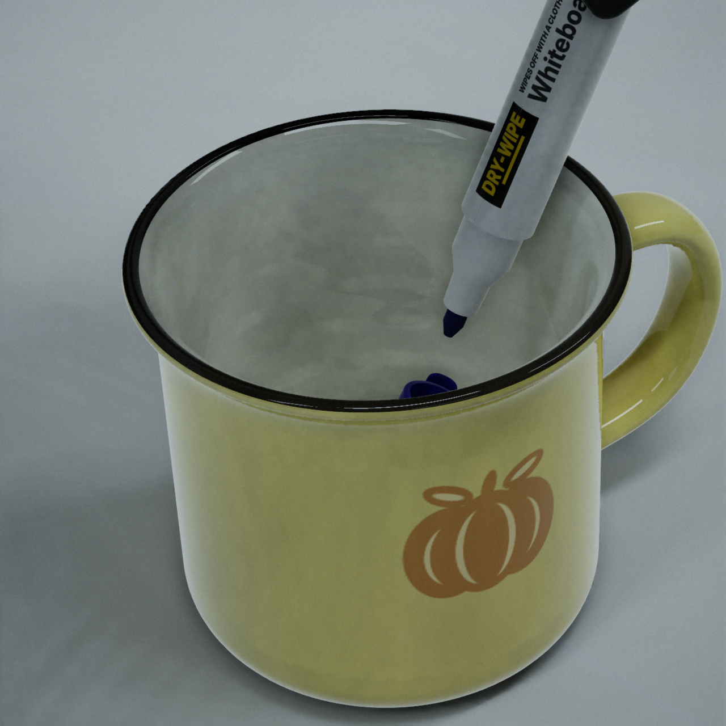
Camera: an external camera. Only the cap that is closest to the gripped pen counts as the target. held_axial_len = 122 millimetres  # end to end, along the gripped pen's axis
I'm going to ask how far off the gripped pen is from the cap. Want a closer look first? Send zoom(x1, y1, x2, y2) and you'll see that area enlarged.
zoom(310, 240, 550, 480)
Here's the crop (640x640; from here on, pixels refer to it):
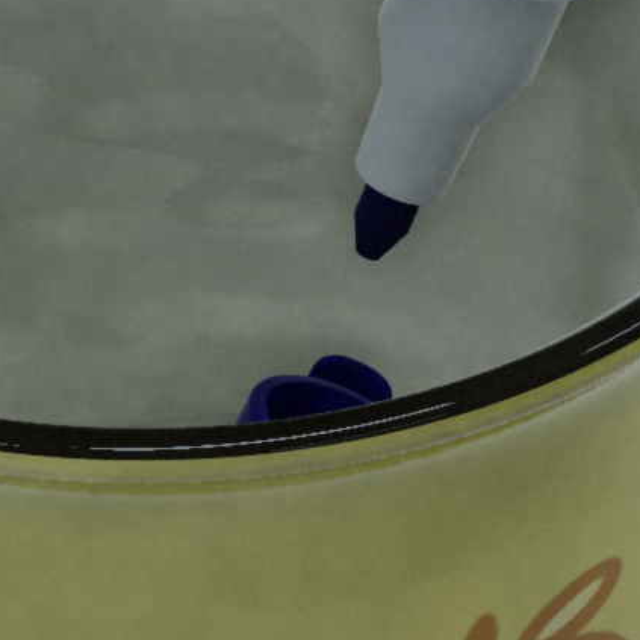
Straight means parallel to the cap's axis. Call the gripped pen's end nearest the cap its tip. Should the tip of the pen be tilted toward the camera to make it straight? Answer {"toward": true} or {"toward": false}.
{"toward": true}
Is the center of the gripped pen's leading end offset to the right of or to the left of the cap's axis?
Left
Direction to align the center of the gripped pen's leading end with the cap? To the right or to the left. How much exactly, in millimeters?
5.1 mm right
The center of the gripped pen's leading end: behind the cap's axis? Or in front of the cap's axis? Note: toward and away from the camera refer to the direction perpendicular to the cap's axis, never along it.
Behind
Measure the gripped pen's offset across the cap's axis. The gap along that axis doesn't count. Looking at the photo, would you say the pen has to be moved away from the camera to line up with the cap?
No
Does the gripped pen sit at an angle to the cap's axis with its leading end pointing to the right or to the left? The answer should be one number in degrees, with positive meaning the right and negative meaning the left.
5
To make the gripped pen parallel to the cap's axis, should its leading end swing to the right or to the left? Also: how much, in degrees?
5° left
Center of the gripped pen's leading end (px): (365, 258)
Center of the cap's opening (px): (343, 435)
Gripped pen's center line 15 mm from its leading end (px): (435, 95)
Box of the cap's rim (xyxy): [266, 381, 420, 489]
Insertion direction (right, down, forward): [-0.42, 0.79, 0.44]
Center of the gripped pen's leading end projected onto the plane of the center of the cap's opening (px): (290, 394)
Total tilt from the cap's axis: 7°
